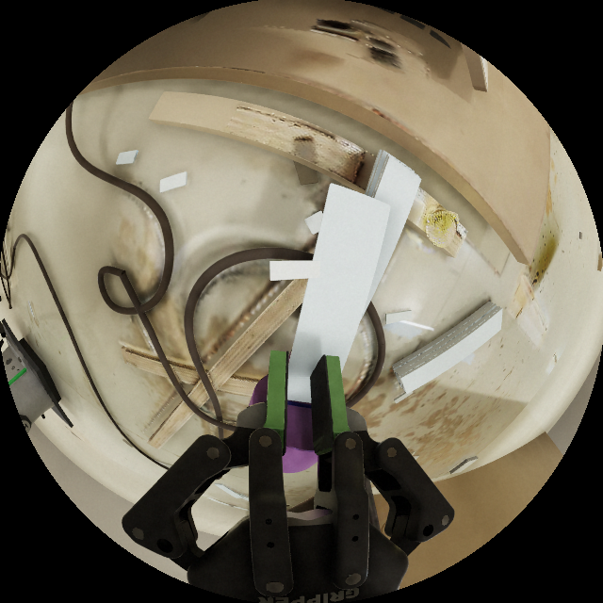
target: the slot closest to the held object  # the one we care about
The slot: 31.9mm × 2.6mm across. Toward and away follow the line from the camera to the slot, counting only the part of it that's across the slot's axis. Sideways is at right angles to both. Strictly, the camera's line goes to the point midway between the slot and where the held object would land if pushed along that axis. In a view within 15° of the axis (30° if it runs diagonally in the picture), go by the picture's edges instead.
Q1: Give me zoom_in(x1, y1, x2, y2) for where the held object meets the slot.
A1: zoom_in(230, 190, 480, 440)
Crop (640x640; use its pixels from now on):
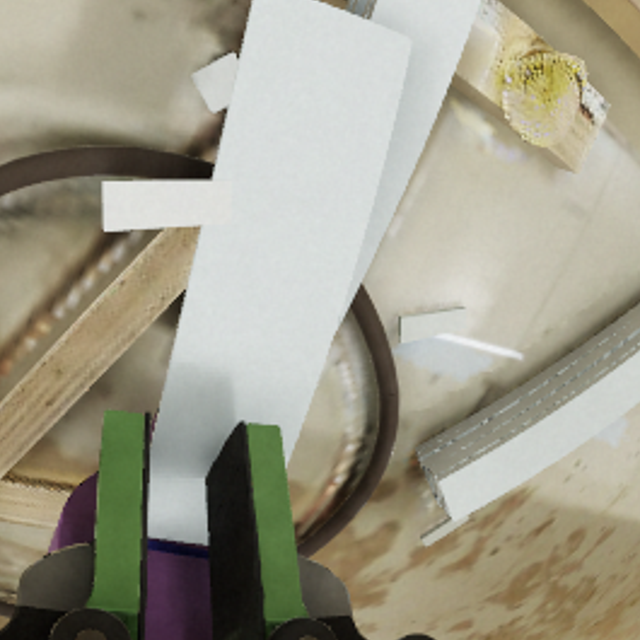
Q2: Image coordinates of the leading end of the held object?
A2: (192, 542)
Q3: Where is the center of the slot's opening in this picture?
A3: (189, 551)
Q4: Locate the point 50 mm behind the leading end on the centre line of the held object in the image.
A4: (246, 359)
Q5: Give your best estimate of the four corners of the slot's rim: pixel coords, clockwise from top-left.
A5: (126, 536), (247, 556), (248, 564), (126, 544)
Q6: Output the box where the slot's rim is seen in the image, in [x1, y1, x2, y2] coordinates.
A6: [126, 536, 248, 564]
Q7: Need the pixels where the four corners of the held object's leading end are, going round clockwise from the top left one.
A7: (130, 531), (251, 545), (253, 550), (130, 536)
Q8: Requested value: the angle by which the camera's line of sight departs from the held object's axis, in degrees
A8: 51 degrees
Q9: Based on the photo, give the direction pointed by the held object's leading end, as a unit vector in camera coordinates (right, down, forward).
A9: [-0.21, 0.95, 0.22]
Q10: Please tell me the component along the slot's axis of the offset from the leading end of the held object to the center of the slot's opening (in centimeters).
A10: 0.18 cm
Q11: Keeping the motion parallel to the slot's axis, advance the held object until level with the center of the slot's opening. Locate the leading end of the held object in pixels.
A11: (190, 546)
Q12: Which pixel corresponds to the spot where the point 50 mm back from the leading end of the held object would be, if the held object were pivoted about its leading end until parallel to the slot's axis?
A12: (285, 387)
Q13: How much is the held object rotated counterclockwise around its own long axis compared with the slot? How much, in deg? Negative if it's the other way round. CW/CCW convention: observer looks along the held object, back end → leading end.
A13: -3
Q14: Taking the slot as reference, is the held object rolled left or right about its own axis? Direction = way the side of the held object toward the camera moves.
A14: left
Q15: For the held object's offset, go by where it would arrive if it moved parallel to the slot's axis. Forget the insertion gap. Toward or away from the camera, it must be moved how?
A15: Toward the camera
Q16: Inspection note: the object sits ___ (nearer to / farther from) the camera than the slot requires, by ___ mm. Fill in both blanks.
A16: Farther from, 1.7 mm
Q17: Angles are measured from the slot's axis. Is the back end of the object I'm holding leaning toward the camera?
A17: No.
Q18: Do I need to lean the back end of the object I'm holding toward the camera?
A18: Yes.
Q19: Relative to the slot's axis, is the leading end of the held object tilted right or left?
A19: right
